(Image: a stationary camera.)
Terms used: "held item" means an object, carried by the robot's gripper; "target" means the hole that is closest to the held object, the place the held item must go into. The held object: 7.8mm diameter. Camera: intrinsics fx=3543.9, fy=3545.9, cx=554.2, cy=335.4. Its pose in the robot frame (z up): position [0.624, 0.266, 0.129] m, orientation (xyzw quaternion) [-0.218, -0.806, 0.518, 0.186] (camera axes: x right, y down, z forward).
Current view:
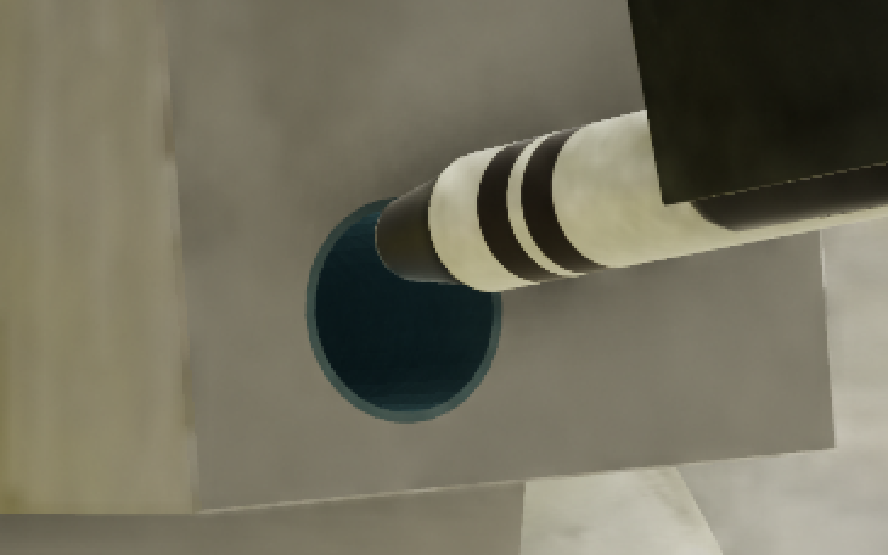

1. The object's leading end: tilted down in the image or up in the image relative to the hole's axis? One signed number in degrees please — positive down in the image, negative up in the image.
2.9
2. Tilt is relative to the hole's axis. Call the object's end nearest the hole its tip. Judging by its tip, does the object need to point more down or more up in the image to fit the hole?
up
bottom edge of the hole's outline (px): (416, 411)
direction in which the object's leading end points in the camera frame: [-0.58, 0.10, 0.81]
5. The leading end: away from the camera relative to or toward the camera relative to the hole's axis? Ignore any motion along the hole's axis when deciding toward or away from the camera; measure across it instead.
toward
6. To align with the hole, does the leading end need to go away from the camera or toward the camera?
away
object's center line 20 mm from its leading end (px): (606, 195)
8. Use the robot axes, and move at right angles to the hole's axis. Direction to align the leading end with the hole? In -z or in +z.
-z
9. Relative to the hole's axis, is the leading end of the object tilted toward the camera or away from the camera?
toward
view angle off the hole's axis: 29.5 deg
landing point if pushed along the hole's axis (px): (316, 251)
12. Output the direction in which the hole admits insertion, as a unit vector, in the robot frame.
[0.00, -0.91, -0.41]
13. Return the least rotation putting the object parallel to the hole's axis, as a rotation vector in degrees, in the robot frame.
[-3, 2, -4]
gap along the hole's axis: 11 mm
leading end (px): (402, 240)
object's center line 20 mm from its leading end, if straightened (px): (586, 216)
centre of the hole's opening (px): (405, 310)
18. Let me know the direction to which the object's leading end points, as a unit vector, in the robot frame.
[0.07, -0.89, -0.45]
